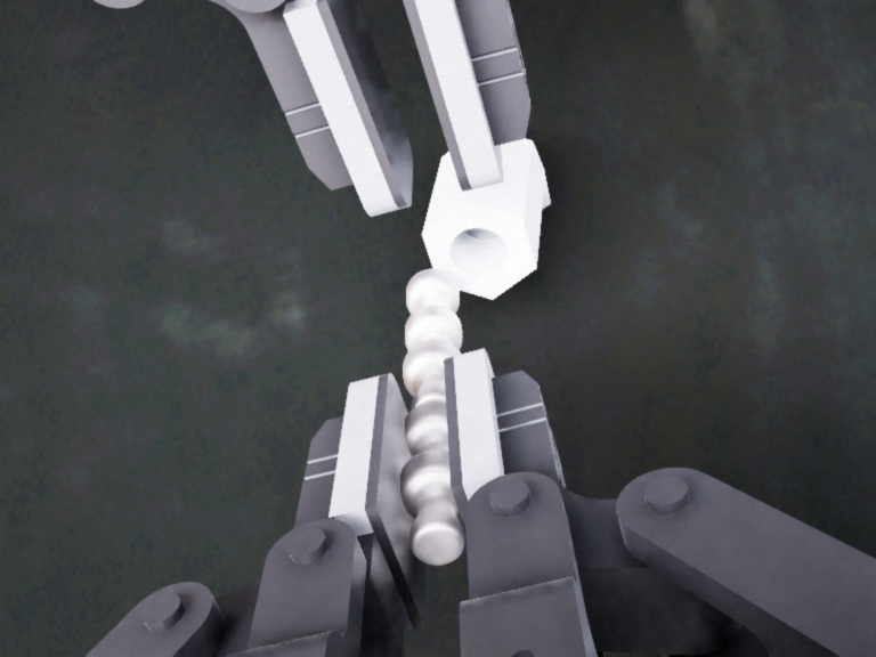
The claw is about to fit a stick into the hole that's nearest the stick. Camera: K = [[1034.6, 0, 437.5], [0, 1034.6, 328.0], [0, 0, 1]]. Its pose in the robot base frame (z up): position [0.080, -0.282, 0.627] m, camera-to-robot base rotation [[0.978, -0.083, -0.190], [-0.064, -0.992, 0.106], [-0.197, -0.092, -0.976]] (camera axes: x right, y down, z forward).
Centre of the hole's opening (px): (479, 252)
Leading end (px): (432, 291)
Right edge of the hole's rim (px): (508, 258)
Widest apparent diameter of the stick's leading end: 53 px
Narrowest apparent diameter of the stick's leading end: 48 px
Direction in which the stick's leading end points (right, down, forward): [-0.01, -0.48, 0.88]
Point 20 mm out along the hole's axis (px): (468, 312)
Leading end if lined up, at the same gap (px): (477, 260)
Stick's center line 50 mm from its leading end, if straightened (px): (393, 467)
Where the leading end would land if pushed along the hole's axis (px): (434, 284)
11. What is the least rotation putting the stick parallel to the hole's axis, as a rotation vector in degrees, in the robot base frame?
[8, -7, -6]
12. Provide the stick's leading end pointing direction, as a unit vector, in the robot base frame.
[-0.14, 0.57, -0.81]
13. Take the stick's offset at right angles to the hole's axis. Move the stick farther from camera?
No
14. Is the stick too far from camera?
Yes
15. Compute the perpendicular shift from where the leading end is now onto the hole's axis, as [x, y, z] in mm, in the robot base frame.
[10.5, 4.7, 4.8]
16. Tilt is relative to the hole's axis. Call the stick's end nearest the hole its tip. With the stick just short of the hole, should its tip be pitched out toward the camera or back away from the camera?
Out toward the camera
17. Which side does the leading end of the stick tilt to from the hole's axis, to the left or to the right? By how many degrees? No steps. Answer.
Left, 6°
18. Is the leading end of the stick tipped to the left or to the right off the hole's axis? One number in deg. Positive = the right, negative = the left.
-6
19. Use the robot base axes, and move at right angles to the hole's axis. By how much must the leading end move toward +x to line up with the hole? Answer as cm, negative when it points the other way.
1.05
